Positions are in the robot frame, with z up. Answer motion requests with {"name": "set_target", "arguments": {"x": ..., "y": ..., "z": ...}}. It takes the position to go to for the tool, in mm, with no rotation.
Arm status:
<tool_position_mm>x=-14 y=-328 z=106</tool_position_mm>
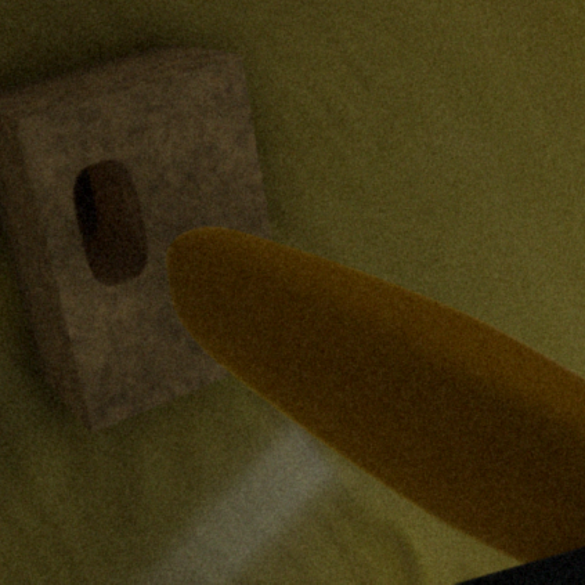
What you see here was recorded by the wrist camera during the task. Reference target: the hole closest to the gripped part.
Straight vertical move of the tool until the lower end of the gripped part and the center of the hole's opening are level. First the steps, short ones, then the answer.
Now at x=-14 y=-328 z=106
Move by x=0 y=0 z=-35
x: -14 + 0 = -14
y: -328 + 0 = -328
z: 106 - 35 = 71
Answer: {"name": "set_target", "arguments": {"x": -14, "y": -328, "z": 71}}
